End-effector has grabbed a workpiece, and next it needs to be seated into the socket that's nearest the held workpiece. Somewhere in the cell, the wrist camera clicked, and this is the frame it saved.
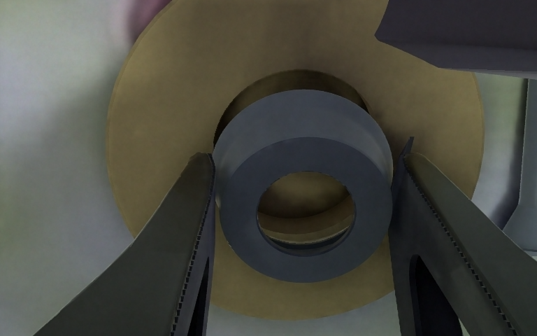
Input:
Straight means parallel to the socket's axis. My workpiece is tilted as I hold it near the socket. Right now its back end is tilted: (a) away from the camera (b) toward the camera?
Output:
a
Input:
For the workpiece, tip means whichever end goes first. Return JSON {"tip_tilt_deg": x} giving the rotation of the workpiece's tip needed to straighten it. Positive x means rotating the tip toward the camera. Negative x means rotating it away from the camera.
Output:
{"tip_tilt_deg": -8.1}
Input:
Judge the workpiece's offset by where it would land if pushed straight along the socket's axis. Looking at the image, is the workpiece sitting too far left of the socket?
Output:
Yes
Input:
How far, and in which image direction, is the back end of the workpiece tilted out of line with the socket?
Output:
5.8° to the left
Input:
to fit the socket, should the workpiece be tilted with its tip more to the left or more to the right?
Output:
left
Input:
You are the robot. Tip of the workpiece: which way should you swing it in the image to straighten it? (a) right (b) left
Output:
b
